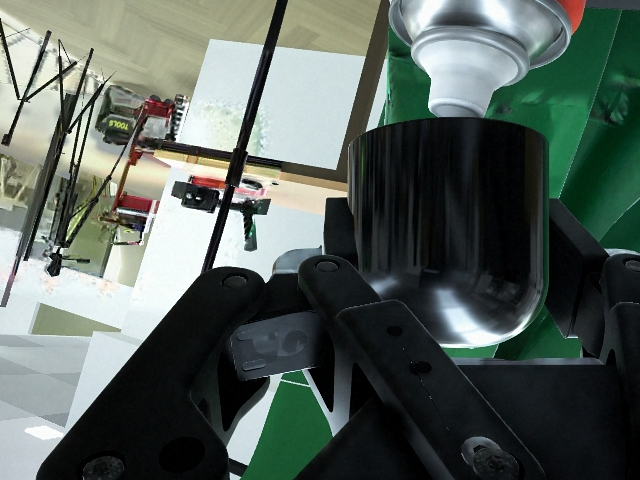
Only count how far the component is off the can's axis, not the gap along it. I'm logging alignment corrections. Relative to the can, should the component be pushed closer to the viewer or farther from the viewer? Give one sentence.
It should be pushed closer to the viewer.
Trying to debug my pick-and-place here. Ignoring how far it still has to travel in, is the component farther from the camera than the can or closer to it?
Farther
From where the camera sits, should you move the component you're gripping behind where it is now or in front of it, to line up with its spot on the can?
In front
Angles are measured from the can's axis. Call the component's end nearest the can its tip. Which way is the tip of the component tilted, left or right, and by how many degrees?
Left, 13 degrees
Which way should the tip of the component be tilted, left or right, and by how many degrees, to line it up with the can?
Right, 13 degrees
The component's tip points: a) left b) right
a
